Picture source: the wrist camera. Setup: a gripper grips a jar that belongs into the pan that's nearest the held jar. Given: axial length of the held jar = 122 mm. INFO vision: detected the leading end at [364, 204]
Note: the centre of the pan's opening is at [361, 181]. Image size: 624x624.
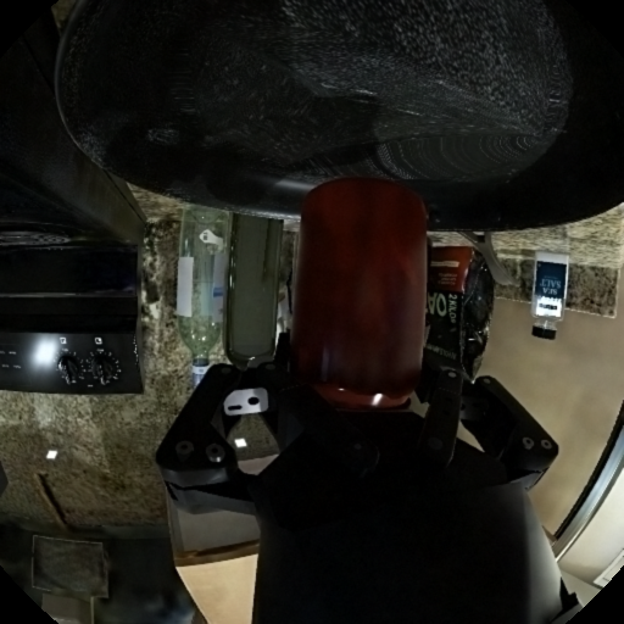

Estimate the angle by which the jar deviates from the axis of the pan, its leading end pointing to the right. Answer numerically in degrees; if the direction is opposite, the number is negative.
-1
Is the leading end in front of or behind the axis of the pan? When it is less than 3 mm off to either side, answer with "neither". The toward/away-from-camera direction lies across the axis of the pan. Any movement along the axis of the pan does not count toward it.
behind
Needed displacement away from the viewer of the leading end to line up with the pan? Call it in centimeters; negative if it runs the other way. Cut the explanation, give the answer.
-2.24
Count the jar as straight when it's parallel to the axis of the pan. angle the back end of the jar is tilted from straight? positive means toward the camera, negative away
+11°
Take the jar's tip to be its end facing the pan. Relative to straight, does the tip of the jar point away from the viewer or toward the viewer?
away
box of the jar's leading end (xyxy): [305, 174, 422, 225]
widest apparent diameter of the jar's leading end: 117 px
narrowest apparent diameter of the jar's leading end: 50 px
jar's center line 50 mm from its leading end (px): [360, 288]
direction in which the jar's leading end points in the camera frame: [0.08, -1.00, 0.05]
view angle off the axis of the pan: 70 deg
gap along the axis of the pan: 0.68 cm
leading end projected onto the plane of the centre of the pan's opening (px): [364, 193]
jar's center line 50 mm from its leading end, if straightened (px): [358, 288]
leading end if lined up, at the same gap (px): [360, 193]
